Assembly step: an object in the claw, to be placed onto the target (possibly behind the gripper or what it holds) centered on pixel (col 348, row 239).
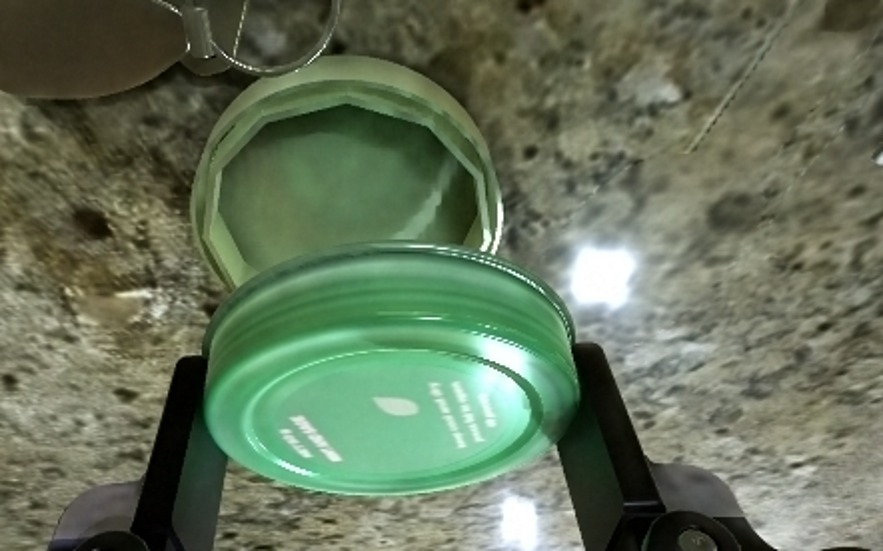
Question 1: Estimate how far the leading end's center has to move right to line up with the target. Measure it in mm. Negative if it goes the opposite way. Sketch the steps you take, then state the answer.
Leading end at x=388, y=366, target at x=348, y=239
Gap along the axis ≈ 27.7 mm
Pushed straight on, it lands at x=385, y=277
Its miss has a component of 36.1 px right
Scale that way ≈ 4.42 px/mm
Offset = 36.1 / 4.42 = 8.2 mm
So: -8.2

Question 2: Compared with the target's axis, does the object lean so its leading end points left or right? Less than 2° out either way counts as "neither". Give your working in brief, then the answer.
Leading end at x=388, y=366
10 mm back along its center line: x=391, y=410
If it were straight, that would be at x=390, y=406
The difference has a component of 0.7 px right
At about 5.23 px/mm, that's 0.7 / 5.23 = 0.1 mm
Its tail end leans asin(0.1 / 10) = 1° that way, so its leading end points left
So: neither

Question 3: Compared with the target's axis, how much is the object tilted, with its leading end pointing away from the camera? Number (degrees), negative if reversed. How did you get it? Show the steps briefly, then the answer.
If it were straight, the object would be seen about 49° from end-on
It's seen about 57° from end-on
Its tail end leans 57 - 49 = 8° away from the camera, so its leading end points towards the camera
So: -8

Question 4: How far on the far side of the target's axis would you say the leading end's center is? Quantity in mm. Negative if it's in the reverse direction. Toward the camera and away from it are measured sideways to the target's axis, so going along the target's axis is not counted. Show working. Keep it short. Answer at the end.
Leading end at x=388, y=366, target at x=348, y=239
Gap along the axis ≈ 27.7 mm
Pushed straight on, it lands at x=385, y=277
Its miss has a component of 38.8 px away from the camera
Scale that way ≈ 3.52 px/mm
Offset = 38.8 / 3.52 = 11.0 mm
So: 11.0
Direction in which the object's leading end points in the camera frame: [-0.03, -0.83, 0.56]
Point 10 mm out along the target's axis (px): x=347, y=268
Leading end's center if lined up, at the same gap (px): x=346, y=328
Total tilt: 9°
